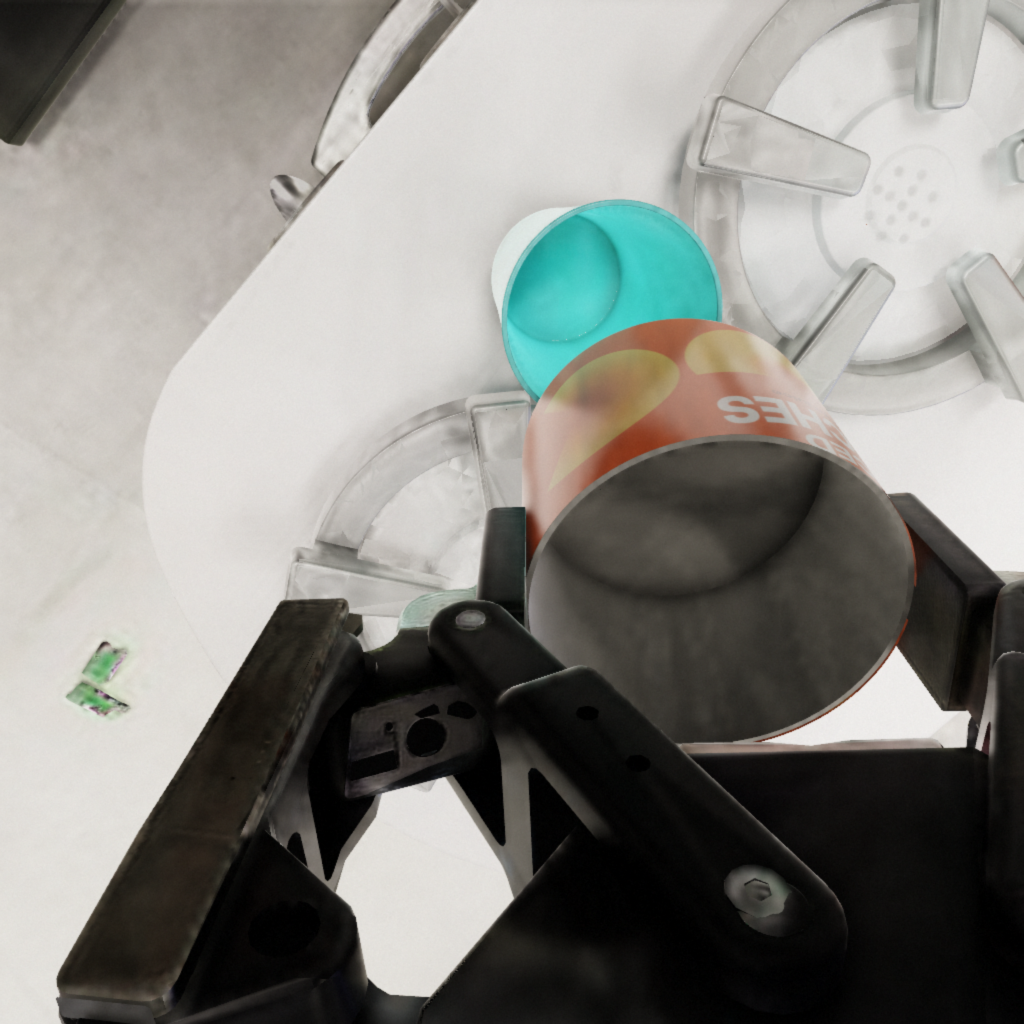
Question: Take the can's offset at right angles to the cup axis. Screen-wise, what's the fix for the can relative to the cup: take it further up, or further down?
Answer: Take it further up on the screen.

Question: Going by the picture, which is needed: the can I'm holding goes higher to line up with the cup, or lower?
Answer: higher

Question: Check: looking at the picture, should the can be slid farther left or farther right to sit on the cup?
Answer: Farther left

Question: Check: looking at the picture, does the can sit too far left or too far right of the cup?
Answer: Too far right

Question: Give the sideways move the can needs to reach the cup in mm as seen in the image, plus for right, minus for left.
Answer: -12.0 mm

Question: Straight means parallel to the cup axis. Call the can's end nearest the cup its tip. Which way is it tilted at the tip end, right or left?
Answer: right

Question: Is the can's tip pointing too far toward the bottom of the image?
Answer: No

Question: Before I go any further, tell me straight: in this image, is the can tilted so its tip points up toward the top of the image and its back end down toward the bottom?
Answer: Yes
